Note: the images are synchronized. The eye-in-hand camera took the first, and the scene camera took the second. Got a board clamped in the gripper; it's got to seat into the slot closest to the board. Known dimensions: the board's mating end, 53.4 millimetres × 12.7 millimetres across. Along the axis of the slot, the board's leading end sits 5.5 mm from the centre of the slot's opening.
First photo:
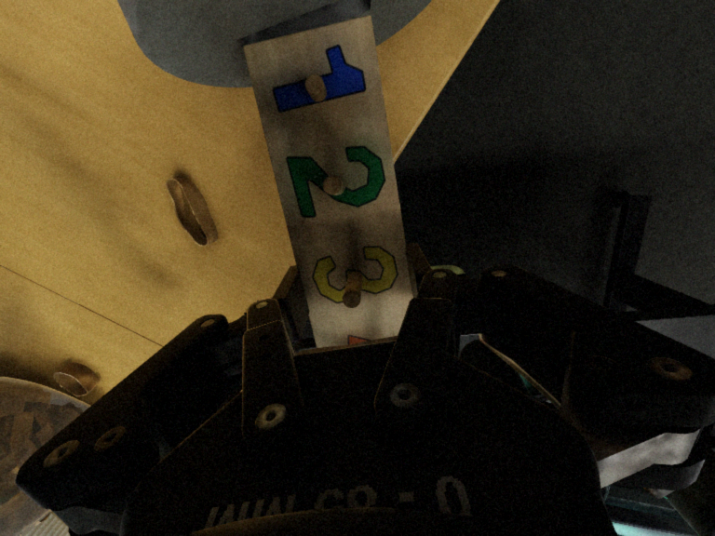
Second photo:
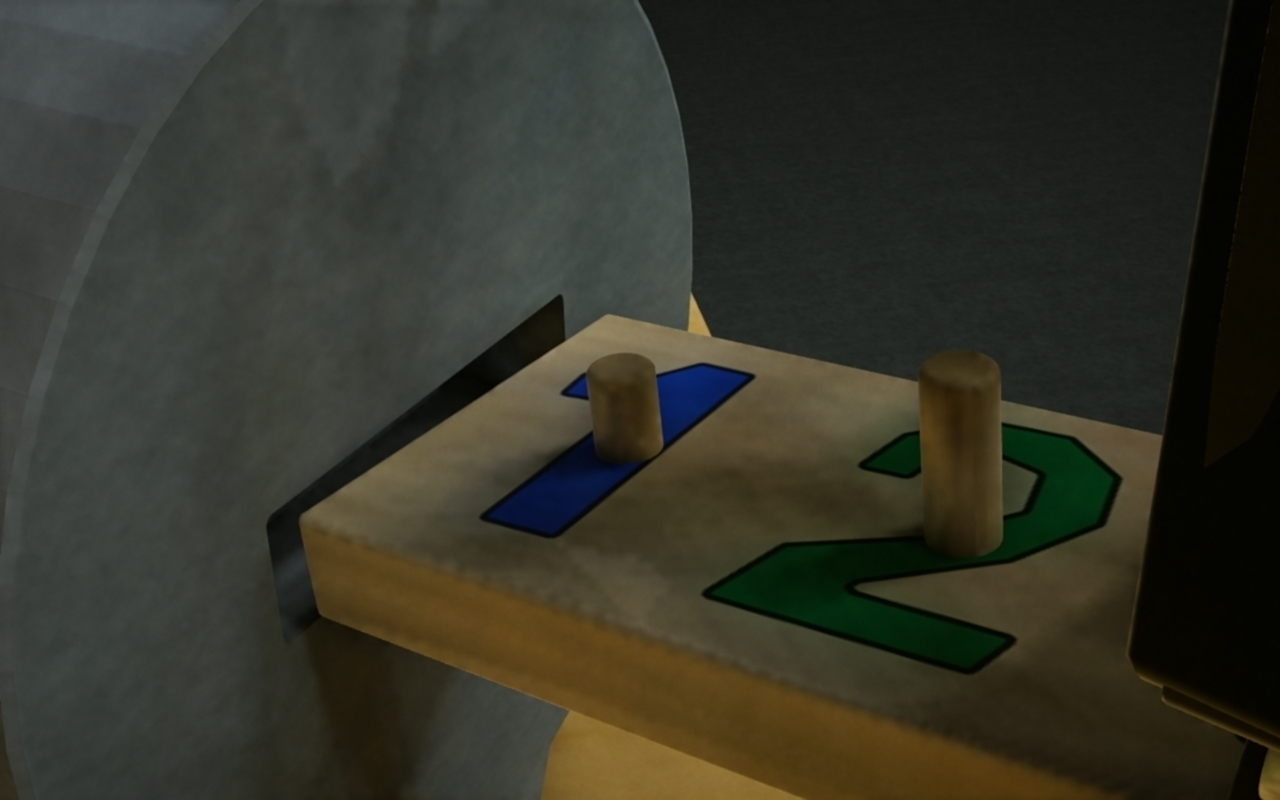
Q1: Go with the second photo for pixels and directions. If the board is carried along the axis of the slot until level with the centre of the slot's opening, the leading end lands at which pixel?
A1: (432, 440)
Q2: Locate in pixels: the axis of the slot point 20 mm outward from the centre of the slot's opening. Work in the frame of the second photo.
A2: (582, 499)
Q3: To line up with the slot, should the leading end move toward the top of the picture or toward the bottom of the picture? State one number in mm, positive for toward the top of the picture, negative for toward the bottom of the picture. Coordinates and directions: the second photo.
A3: -1
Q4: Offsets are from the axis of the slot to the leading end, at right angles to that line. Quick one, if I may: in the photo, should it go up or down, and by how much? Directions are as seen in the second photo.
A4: Down, 1 mm
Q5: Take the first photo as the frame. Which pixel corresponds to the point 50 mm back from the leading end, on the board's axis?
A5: (332, 161)
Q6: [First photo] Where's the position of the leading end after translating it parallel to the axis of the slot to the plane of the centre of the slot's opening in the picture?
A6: (303, 22)
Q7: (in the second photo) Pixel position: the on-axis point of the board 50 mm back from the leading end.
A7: (854, 563)
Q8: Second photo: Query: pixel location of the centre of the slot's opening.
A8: (435, 454)
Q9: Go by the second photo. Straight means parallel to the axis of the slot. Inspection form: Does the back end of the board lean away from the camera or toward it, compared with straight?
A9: The back end leans 7.9° toward the camera.
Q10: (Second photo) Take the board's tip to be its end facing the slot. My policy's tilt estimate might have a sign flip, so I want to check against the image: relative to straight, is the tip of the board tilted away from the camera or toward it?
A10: The tip is tilted away from the camera.
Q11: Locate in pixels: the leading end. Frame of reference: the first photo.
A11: (308, 37)
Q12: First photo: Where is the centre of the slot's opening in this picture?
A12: (305, 24)
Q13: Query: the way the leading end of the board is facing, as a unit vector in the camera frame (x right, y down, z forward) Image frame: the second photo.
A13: [-0.81, -0.20, 0.56]
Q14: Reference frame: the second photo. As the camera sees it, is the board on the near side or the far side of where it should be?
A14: the near side
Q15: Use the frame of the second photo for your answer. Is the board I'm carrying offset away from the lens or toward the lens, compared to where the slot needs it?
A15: It's offset toward the lens.
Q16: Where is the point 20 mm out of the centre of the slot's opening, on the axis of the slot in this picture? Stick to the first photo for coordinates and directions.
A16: (320, 77)
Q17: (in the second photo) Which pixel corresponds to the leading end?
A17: (472, 452)
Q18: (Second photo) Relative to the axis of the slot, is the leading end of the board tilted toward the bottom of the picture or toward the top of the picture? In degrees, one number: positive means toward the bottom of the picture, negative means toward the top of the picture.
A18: +0.5
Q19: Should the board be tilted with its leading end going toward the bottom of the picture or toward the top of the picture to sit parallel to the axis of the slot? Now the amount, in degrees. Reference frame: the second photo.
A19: Up, 0.5 degrees
